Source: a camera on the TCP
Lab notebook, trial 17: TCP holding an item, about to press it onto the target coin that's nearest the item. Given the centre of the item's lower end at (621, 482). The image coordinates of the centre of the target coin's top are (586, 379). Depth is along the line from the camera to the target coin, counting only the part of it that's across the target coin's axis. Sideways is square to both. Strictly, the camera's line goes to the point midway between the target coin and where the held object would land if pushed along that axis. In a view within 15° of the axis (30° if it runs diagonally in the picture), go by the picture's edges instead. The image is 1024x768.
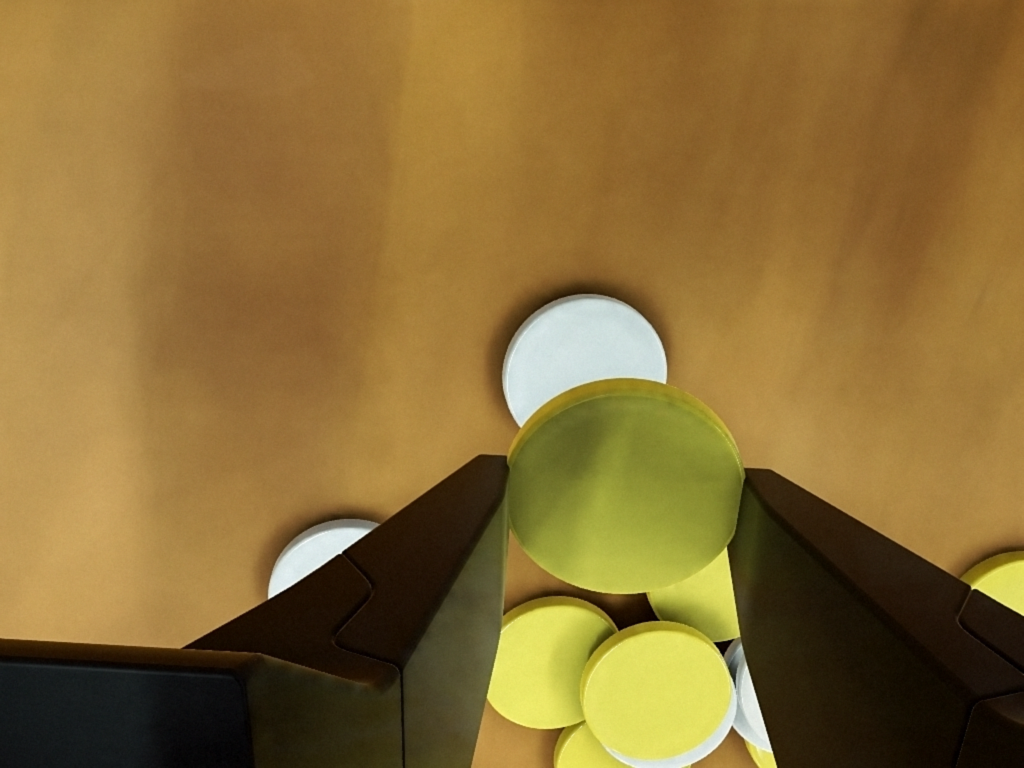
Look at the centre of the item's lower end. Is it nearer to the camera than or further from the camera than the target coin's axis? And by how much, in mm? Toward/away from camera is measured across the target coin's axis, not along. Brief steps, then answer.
Leading end at (621, 482), target coin at (586, 379)
Gap along the axis ≈ 45.9 mm
Pushed straight on, it lands at (556, 365)
Its miss has a component of 27.2 px nearer to the camera
Scale that way ≈ 5.48 px/mm
Offset = 27.2 / 5.48 = 5.0 mm
=> nearer, 5.0 mm
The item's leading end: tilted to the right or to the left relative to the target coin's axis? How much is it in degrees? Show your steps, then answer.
Leading end at (621, 482)
10 mm back along its center line: (626, 531)
If it were straight, that would be at (643, 521)
The difference has a component of 20.2 px to the left
At about 9.1 px/mm, that's 20.2 / 9.1 = 2.2 mm
Its rear end leans asin(2.2 / 10) = 13° that way, so its leading end points to the right
=> right, 13°
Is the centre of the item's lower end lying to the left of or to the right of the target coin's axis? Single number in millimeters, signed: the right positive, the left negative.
-3.2
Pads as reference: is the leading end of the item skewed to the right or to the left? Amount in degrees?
right, 1°
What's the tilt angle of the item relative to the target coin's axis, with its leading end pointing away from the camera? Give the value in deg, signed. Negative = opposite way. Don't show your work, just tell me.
-1
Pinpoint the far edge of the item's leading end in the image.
(673, 567)
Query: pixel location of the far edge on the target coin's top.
(625, 444)
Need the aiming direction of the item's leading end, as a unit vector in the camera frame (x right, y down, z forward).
[0.06, -0.44, 0.90]
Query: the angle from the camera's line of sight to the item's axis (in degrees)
33°
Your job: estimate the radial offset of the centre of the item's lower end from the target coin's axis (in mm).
5.9 mm
